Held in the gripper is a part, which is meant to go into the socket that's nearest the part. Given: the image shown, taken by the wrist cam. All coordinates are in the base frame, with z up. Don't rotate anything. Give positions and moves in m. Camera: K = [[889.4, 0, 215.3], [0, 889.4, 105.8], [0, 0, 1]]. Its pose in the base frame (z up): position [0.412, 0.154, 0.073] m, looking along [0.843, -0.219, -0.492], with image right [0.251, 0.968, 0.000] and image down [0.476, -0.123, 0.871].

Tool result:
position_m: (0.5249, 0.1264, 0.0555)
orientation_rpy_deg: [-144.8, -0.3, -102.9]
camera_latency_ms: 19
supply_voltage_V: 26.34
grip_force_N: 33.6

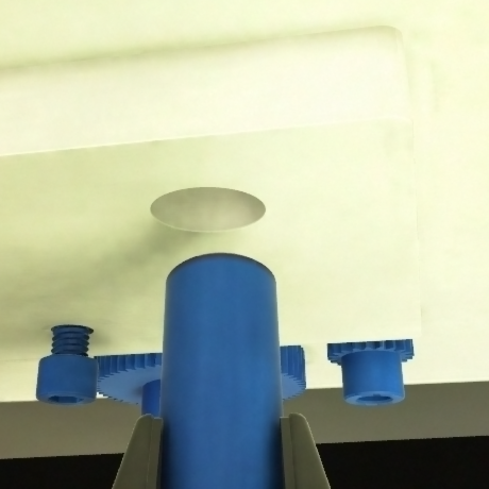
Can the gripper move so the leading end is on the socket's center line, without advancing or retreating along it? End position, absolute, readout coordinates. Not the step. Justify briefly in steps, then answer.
Now at (0.5249, 0.1264, 0.0555)
Move by (0.0024, -0.0026, 0.0000)
x: 0.5249 + 0.0024 = 0.5273
y: 0.1264 - 0.0026 = 0.1238
z: 0.0555 + 0.0000 = 0.0555
Answer: (0.5273, 0.1238, 0.0555)
